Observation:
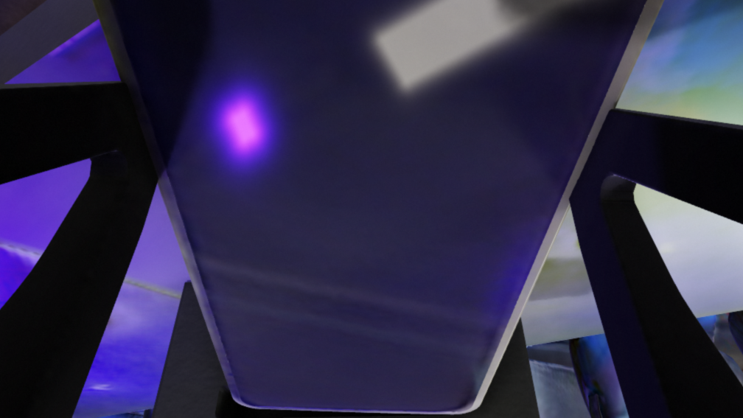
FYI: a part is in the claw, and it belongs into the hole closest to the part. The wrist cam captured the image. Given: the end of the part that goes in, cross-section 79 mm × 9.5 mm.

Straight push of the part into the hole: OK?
Not yet. Tilt the part's back end 5.0° left and 12.0° toward the bottom of the picture, pivoting on its leading end. Move the part 8.3 mm left and 0.8 mm toward the top of the picture. Then slide it straight in.
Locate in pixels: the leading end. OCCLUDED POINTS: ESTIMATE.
[357, 399]
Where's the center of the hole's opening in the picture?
[333, 399]
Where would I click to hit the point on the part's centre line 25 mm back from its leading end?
[359, 361]
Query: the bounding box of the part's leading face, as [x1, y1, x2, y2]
[248, 383, 463, 416]
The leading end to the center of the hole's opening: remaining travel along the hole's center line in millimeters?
Unclear when looking along the axis: roughly 0 to 19 mm. A side view would help.
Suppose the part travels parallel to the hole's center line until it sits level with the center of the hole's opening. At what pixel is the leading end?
[357, 402]
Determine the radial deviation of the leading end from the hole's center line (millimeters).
8.3
